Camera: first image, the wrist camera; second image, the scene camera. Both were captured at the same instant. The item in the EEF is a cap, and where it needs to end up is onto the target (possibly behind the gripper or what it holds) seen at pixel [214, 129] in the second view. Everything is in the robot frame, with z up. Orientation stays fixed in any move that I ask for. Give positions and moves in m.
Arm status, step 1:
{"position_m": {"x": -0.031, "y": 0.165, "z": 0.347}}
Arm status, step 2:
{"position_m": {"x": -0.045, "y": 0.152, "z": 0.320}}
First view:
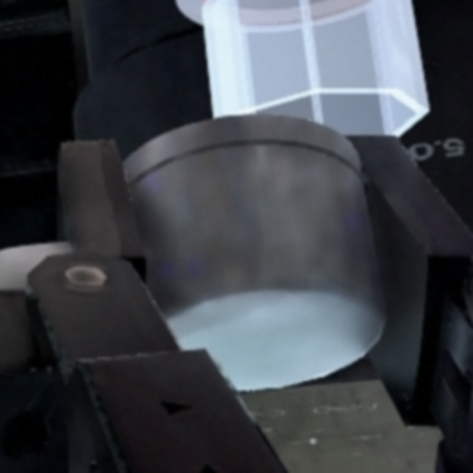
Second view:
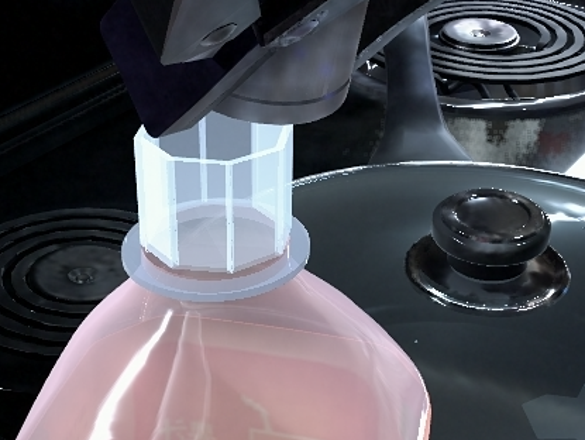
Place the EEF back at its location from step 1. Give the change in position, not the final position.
{"x": 0.014, "y": 0.013, "z": 0.027}
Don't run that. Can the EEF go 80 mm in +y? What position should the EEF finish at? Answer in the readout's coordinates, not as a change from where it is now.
{"x": -0.045, "y": 0.232, "z": 0.320}
